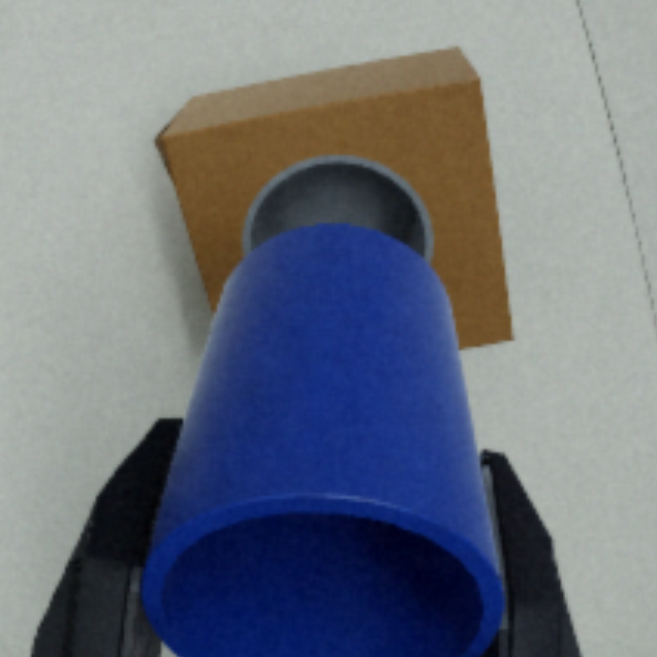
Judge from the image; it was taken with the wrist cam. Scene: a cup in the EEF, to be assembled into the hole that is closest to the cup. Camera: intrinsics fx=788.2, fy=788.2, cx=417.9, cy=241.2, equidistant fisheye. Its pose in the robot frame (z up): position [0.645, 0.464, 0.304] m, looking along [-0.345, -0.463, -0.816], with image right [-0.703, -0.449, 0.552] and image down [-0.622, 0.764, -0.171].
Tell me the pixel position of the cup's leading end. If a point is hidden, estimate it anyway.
(334, 330)
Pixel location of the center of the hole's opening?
(337, 246)
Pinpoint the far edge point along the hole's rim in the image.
(335, 322)
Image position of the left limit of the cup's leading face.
(217, 325)
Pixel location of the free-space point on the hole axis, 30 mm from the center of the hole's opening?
(336, 292)
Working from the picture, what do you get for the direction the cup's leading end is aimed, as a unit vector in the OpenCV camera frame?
[-0.06, -0.45, 0.89]
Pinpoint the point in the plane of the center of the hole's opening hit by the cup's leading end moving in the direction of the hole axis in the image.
(339, 200)
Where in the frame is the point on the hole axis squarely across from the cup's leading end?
(334, 389)
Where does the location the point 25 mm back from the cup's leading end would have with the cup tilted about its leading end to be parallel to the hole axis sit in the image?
(333, 400)
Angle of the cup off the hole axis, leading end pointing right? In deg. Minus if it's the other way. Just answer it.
1
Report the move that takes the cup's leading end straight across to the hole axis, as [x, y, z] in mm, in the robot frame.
[-10.0, 8.1, -7.9]
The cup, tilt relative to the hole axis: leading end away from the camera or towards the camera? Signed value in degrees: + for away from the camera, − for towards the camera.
-2
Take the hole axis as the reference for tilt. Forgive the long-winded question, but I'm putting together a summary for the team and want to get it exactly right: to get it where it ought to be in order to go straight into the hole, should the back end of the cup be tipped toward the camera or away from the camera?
Toward
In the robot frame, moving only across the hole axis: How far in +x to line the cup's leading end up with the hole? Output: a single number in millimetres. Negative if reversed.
-10
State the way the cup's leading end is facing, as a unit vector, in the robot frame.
[0.01, -0.73, -0.69]
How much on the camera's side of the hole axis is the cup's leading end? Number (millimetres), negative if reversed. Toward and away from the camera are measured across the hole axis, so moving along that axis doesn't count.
15
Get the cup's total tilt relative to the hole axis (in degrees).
2
